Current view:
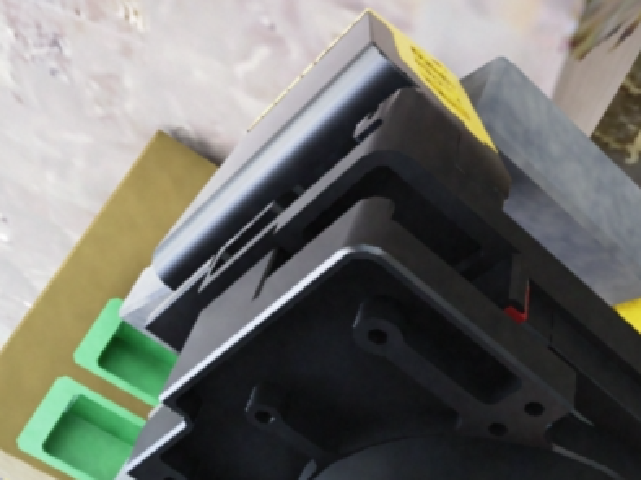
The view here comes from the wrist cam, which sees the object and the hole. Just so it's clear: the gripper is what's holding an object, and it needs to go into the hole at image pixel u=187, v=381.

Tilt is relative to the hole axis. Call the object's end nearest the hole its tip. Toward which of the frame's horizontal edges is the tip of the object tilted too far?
Toward the top edge
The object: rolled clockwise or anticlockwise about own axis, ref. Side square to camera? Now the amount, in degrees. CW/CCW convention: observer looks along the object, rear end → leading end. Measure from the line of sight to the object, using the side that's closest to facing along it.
Anticlockwise, 35 degrees
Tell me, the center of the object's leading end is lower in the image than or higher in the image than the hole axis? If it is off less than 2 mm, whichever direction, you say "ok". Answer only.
Higher
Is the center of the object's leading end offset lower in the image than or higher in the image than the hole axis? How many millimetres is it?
Higher, 11.9 mm
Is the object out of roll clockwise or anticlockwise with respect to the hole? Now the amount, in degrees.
Anticlockwise, 1 degree
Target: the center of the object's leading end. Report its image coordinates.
(200, 339)
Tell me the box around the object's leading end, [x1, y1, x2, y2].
[114, 267, 278, 409]
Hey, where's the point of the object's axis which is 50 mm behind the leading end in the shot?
(275, 308)
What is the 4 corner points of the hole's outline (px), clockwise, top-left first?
(127, 311), (274, 398), (247, 451), (93, 364)
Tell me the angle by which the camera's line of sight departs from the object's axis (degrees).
28 degrees
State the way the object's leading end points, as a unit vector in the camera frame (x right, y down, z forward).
[-0.62, 0.25, 0.74]
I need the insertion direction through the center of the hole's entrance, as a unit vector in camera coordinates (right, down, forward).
[-0.46, 0.34, 0.82]
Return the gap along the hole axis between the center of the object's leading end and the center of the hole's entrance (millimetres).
11.4 mm
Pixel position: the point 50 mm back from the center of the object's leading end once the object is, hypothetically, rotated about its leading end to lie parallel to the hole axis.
(246, 293)
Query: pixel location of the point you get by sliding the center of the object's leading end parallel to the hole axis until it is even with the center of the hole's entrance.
(191, 349)
